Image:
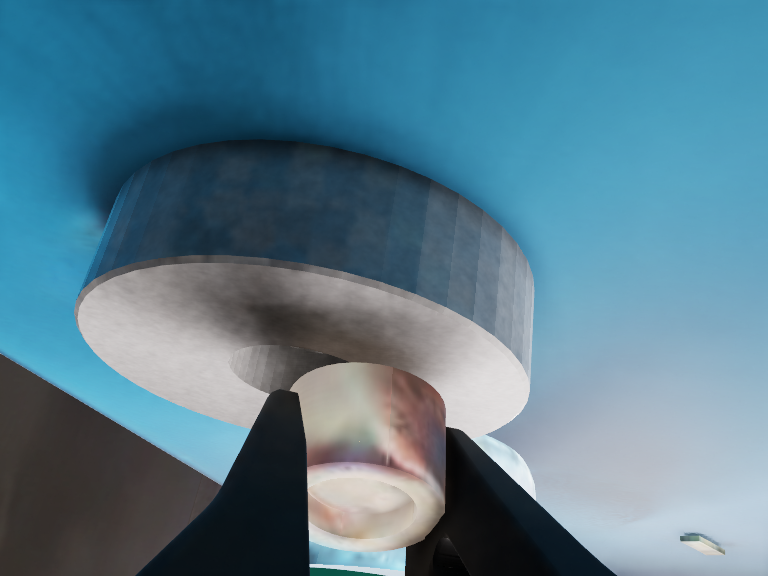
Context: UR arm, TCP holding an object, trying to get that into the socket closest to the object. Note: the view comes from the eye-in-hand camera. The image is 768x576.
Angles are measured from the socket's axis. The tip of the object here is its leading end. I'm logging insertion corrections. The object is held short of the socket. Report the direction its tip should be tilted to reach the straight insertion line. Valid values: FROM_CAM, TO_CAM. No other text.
TO_CAM
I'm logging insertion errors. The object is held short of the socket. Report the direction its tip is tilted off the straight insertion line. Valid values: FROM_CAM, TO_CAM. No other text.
FROM_CAM
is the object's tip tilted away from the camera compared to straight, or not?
yes
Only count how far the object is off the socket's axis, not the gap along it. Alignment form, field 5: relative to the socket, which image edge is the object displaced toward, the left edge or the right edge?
Right edge
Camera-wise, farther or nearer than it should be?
Nearer
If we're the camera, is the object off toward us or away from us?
toward us
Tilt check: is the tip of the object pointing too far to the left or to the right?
left
